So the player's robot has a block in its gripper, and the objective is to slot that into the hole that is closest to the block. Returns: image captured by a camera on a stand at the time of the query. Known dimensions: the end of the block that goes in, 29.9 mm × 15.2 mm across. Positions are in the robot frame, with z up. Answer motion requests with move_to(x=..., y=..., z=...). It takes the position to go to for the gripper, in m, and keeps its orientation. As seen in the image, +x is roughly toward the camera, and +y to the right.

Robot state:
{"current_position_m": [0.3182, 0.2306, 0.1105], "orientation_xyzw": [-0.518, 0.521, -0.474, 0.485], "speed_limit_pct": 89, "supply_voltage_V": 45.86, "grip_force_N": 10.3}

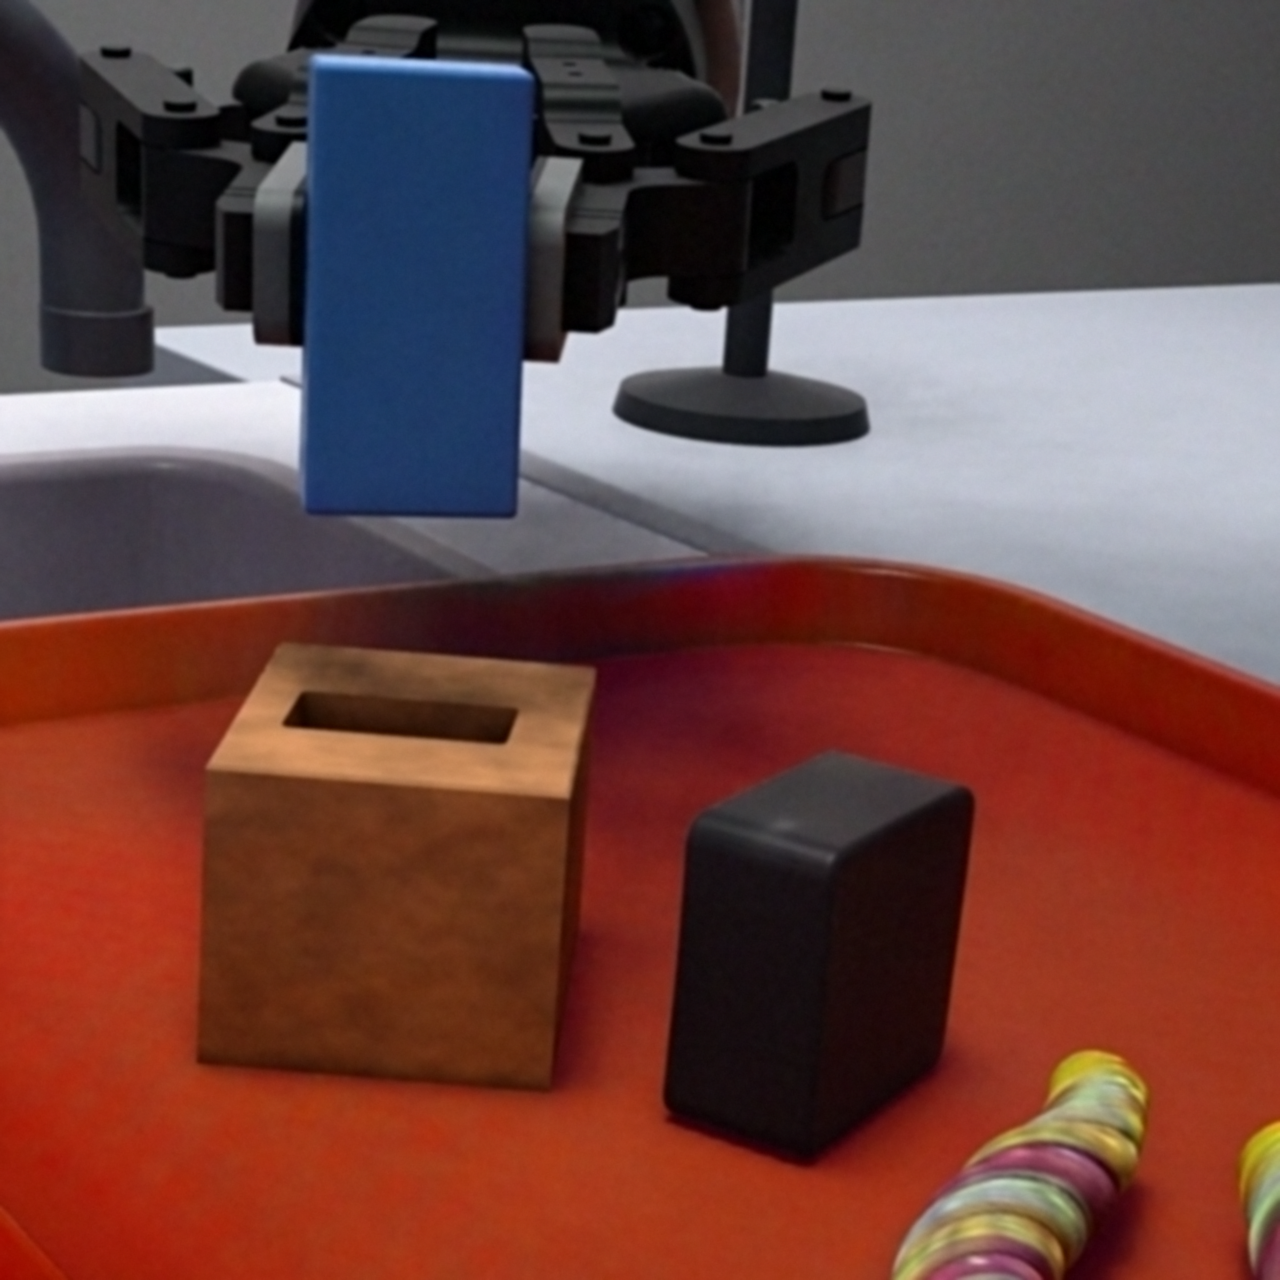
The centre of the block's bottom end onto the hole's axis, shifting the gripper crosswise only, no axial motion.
move_to(x=0.3237, y=0.2320, z=0.1105)

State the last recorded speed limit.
89%

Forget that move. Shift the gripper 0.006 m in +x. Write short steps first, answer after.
Now at [0.3182, 0.2306, 0.1105]
Move by [0.0060, 0.0000, 0.0000]
x: 0.3182 + 0.0060 = 0.3242
y: 0.2306 + 0.0000 = 0.2306
z: 0.1105 + 0.0000 = 0.1105
Answer: move_to(x=0.3242, y=0.2306, z=0.1105)
